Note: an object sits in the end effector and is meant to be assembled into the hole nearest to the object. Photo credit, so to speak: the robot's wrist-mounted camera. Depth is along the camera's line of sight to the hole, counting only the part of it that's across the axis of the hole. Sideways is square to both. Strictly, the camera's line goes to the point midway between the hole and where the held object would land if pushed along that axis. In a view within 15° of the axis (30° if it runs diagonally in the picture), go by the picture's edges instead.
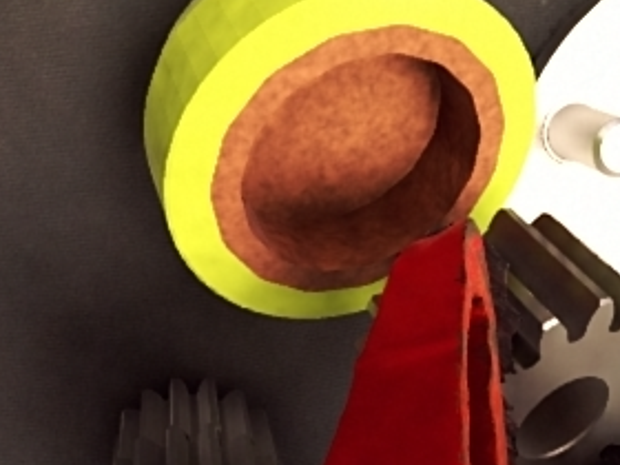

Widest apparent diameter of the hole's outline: 258 px
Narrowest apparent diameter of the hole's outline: 192 px
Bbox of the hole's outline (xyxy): [241, 54, 479, 270]
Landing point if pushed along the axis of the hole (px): [409, 230]
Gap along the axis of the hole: 23.9 mm
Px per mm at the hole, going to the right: 6.0

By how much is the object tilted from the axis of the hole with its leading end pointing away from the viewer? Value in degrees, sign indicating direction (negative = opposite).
5

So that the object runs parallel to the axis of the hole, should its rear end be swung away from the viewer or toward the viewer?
Away

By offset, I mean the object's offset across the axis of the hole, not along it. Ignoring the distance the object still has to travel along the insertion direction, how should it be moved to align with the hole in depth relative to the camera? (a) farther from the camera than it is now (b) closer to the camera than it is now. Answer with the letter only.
b

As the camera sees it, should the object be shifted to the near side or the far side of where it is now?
the near side
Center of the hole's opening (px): [367, 170]
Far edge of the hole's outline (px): [418, 240]
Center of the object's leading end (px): [474, 317]
